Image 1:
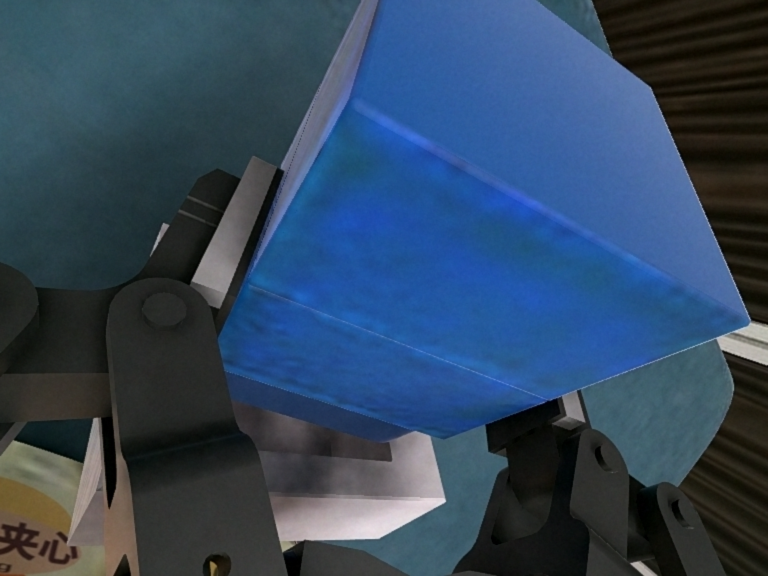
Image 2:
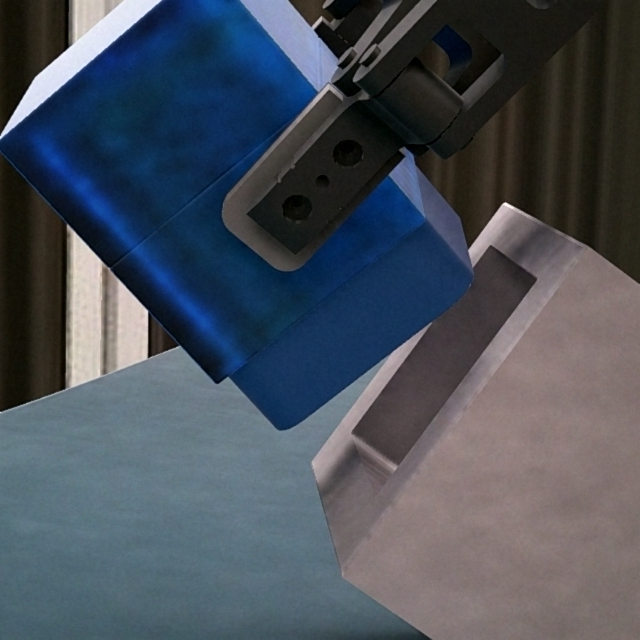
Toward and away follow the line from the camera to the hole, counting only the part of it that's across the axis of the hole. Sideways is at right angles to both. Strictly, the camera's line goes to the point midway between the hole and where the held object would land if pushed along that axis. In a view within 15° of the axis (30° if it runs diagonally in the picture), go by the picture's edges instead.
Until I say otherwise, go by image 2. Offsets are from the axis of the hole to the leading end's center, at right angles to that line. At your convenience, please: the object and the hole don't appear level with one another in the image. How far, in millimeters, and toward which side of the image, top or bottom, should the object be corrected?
Toward the top, 1.0 mm
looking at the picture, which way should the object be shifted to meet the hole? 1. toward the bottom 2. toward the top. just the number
2
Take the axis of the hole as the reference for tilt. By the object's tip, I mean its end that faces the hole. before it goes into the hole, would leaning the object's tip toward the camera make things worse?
no
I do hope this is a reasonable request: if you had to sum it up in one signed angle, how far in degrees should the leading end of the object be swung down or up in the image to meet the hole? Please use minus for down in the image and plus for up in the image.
+12°
